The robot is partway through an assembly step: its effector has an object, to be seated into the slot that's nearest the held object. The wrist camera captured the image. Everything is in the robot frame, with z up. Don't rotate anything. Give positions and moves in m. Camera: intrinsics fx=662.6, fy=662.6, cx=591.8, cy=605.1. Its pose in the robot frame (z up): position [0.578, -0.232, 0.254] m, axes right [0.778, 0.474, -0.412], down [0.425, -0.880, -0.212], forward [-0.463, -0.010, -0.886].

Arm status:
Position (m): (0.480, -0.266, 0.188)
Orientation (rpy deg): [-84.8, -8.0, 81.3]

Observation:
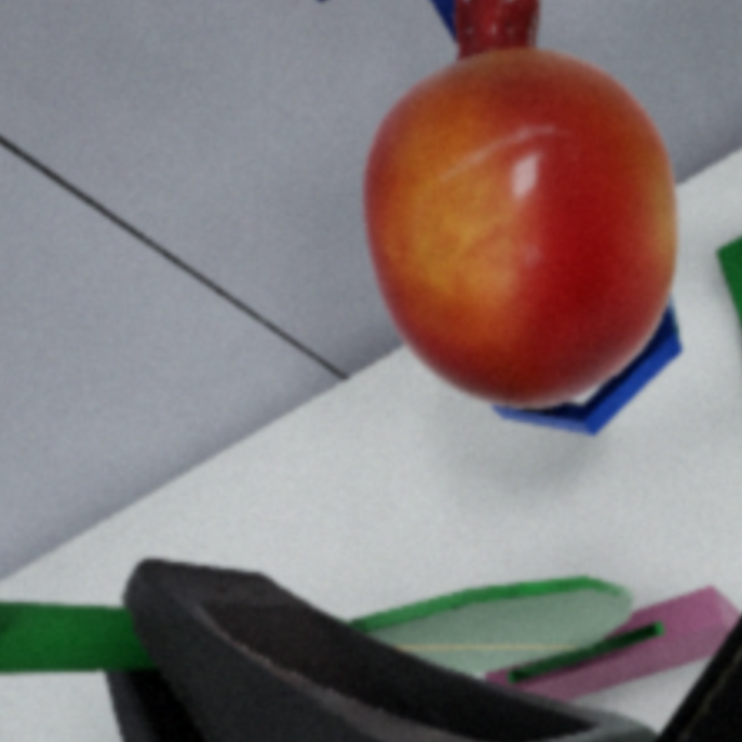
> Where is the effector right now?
(0.480, -0.266, 0.188)
